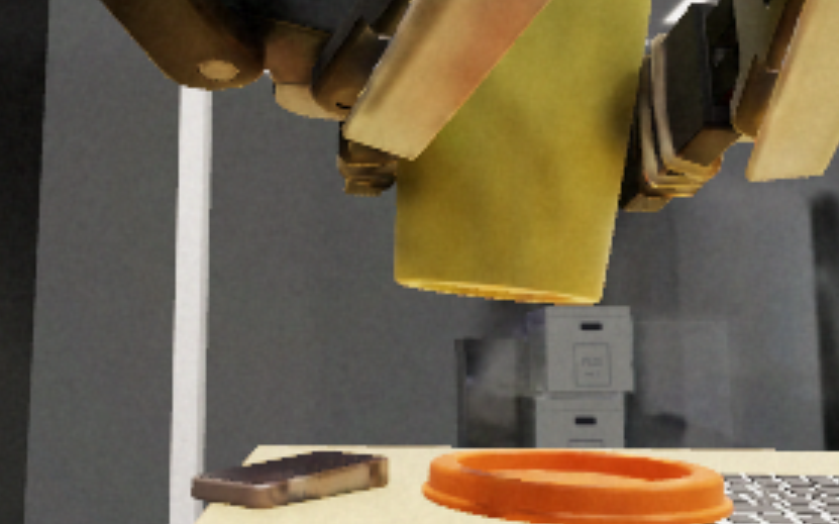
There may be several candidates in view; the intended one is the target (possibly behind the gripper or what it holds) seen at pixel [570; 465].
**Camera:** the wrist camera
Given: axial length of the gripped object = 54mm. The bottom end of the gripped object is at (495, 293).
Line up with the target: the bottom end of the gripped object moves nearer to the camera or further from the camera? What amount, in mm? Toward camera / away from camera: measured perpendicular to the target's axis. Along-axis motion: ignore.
Can't tell exactly from this view: somewhere between 4 mm nearer and 12 mm further. I'd look again from closer, or from another side.
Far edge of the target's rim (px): (566, 452)
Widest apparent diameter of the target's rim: 232 px
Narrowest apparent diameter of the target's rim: 29 px
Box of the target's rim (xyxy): [459, 451, 691, 482]
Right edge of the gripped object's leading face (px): (601, 303)
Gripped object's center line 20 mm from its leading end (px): (505, 183)
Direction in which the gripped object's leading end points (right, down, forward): [-0.11, 0.99, -0.11]
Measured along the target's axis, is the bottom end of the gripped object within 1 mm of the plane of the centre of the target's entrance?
No
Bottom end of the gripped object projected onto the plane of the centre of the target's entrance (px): (497, 465)
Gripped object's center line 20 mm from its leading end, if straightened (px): (493, 182)
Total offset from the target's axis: 13 mm
